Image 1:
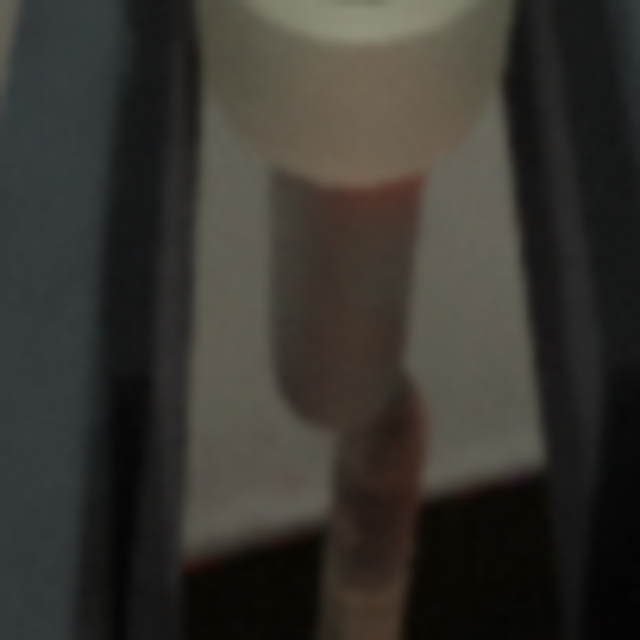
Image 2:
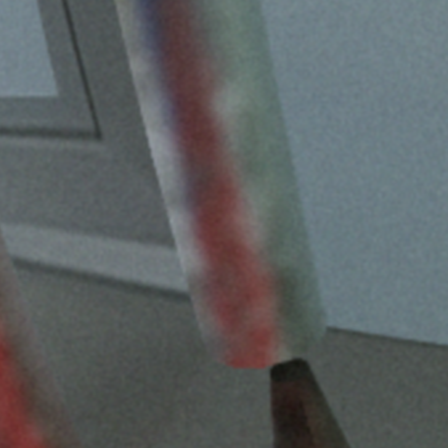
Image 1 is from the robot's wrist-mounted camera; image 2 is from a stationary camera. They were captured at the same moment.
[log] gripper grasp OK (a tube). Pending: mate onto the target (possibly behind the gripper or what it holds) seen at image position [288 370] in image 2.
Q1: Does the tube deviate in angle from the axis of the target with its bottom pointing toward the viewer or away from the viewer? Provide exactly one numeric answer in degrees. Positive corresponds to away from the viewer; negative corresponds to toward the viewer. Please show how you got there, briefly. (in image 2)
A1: If it were straight, the tube would be seen about 59° from end-on
It's seen about 60° from end-on
Its tail end leans 60 - 59 = 1° away from the viewer, so its bottom points toward the viewer
Answer: -1
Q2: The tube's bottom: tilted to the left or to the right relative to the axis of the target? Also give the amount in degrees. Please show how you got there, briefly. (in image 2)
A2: Bottom at x=266, y=332
30 mm back along its center line: x=195, y=31
If it were straight, that would be at x=194, y=31
The difference has a component of 0.7 px to the right
At about 11.72 px/mm, that's 0.7 / 11.72 = 0.1 mm
Its tail end leans asin(0.1 / 30) = 0° that way
Answer: 0°
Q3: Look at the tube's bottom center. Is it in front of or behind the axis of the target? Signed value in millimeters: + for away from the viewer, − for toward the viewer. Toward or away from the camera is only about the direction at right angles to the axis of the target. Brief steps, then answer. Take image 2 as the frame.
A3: Image 2: bottom at x=266, y=332, target at x=288, y=370
Image 1: bottom at x=338, y=354, target at x=387, y=383
Let g be the gap along the axis, d the offset away from image 2's camera, and s the offset to the right in image 2
s ≈ -1.2 mm
In image 2 it looks 4.0 mm out along the axis: 0.84 g + 0.55 d = 4.0
In image 1 it looks -4.8 mm across the axis (right is positive): -0.88 d + 0.47 s = -4.8
Solving: g = 1.6 mm, d = 4.8 mm
Answer: 4.8
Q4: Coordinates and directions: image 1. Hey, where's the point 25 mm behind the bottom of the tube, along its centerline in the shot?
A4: x=343, y=249
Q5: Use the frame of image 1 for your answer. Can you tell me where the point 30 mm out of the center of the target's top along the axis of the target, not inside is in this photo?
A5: x=402, y=260
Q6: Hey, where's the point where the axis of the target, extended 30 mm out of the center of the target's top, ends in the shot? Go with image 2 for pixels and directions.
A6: x=215, y=59
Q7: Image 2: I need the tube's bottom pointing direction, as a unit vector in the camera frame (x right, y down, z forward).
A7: [0.16, 0.93, 0.33]
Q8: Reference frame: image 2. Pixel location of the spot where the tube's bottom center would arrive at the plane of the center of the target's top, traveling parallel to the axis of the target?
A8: x=270, y=347
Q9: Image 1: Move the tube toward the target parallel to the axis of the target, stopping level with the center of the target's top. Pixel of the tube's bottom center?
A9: x=338, y=360
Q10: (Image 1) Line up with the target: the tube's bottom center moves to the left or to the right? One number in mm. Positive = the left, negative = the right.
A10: -4.7
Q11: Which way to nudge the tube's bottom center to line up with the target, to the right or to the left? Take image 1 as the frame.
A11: right
